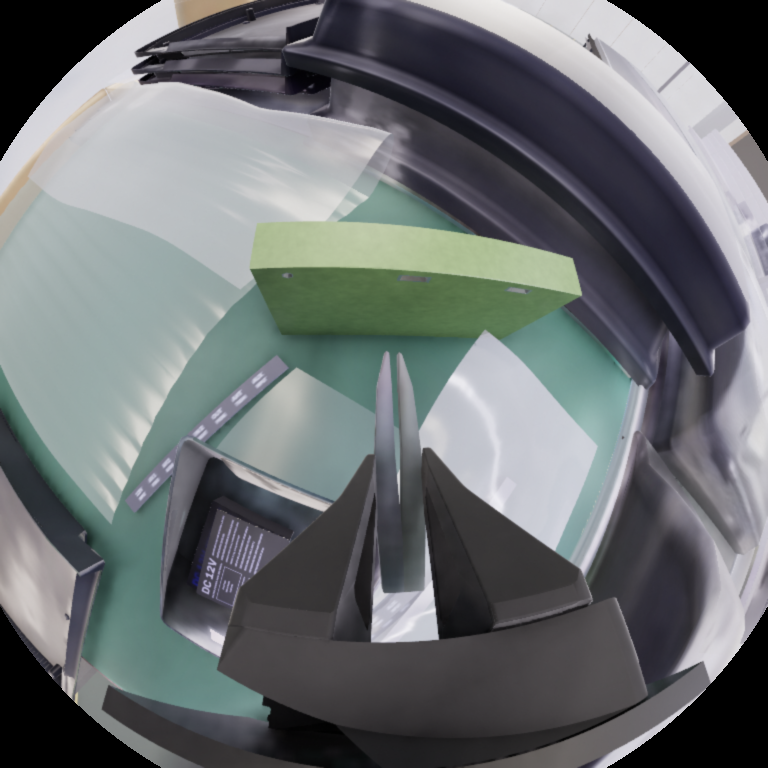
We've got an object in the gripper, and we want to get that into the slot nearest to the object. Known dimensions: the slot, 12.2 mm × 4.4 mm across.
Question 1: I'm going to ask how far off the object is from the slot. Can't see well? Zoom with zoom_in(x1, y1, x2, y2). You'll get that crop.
zoom_in(310, 220, 530, 440)
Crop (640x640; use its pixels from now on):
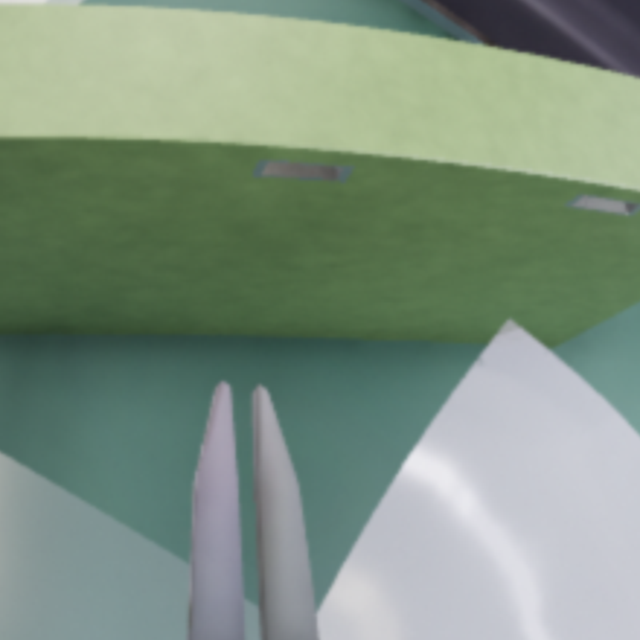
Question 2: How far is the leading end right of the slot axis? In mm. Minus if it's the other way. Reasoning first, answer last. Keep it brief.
Leading end at [240, 381], slot at [303, 171]
Gap along the axis ≈ 33.7 mm
Pushed straight in, it lands at [230, 168]
Its miss has a component of 72.0 px left
Scale that way ≈ 6.53 px/mm
Offset = 72.0 / 6.53 = 11.0 mm
So: -11.0
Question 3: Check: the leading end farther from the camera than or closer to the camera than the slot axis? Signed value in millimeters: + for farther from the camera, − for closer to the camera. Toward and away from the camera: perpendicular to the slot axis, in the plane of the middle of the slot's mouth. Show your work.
Leading end at [240, 381], slot at [303, 171]
Gap along the axis ≈ 33.7 mm
Pushed straight in, it lands at [230, 168]
Its miss has a component of 6.0 px closer to the camera
Scale that way ≈ 2.96 px/mm
Offset = 6.0 / 2.96 = 2.0 mm
So: -2.0
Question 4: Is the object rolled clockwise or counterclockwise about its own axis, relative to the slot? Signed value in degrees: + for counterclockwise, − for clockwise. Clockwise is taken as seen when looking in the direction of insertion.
-1
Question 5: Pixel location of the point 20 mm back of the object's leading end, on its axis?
[247, 522]
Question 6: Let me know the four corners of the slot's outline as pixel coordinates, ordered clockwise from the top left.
[267, 161], [345, 167], [336, 180], [261, 174]
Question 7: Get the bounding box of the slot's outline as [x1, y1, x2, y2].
[261, 161, 345, 180]
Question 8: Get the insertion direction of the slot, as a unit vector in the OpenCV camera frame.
[-0.03, -0.99, 0.14]
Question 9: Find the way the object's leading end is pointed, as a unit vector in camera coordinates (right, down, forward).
[-0.04, -0.98, 0.17]
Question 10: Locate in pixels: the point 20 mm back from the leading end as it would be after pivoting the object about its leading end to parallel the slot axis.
[245, 522]
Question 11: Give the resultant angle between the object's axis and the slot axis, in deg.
2
